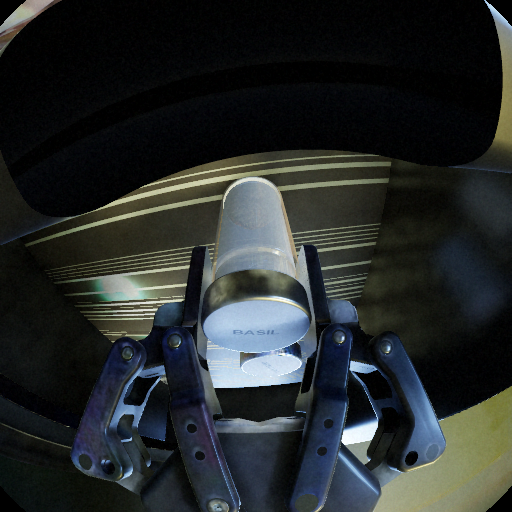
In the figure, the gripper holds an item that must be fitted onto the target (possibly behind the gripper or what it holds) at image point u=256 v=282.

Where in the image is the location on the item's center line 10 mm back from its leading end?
[256, 323]
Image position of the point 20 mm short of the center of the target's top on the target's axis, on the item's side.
[257, 317]
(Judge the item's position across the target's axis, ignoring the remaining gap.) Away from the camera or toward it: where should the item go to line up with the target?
Away from it
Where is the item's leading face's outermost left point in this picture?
[204, 305]
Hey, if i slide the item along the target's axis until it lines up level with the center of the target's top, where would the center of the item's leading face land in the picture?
[254, 279]
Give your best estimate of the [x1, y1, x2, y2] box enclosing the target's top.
[211, 249, 300, 307]
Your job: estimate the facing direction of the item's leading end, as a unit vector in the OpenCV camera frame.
[-0.04, -0.68, 0.73]
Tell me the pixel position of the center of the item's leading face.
[255, 303]
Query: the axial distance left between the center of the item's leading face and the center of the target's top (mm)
13.9
